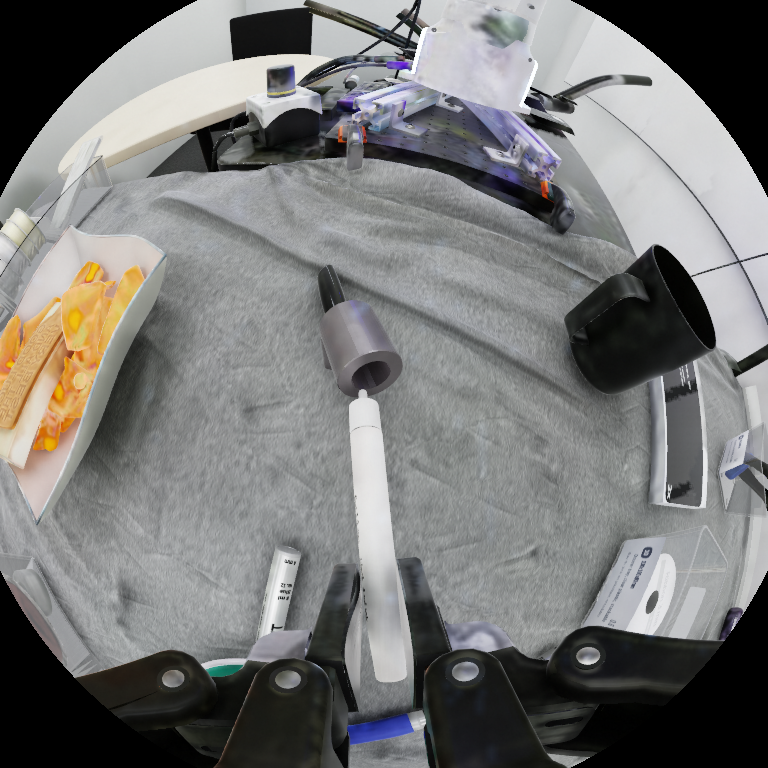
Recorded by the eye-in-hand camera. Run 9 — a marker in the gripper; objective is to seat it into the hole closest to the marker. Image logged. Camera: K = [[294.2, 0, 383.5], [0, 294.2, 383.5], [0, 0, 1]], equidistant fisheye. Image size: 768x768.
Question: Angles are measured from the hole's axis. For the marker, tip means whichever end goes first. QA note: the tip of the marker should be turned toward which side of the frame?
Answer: Left
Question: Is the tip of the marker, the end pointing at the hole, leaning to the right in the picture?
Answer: Yes
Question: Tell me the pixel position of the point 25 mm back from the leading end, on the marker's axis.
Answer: [366, 442]
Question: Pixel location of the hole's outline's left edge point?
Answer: [351, 384]
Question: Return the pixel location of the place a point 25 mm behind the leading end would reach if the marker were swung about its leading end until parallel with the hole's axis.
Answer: [384, 441]
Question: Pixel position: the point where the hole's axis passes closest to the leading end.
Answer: [372, 378]
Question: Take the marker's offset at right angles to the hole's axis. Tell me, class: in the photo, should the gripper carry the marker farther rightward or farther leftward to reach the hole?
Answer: It should carry it farther rightward.
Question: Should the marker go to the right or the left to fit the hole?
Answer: It should go to the right.
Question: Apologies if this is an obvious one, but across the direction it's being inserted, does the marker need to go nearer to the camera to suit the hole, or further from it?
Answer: nearer
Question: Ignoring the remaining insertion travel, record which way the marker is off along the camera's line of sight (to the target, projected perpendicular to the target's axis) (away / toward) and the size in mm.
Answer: Away, 5 mm
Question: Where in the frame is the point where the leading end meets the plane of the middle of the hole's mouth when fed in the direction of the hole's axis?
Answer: [361, 387]
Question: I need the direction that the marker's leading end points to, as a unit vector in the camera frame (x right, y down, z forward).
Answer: [-0.10, -0.76, 0.65]
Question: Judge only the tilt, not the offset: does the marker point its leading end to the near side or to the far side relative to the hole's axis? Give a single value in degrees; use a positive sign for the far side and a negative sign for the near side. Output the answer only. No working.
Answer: 7
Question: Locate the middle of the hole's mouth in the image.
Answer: [371, 375]
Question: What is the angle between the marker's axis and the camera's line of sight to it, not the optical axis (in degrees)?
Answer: 50
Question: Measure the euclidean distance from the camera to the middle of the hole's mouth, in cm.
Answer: 12.0 cm
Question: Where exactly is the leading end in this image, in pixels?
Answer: [362, 390]
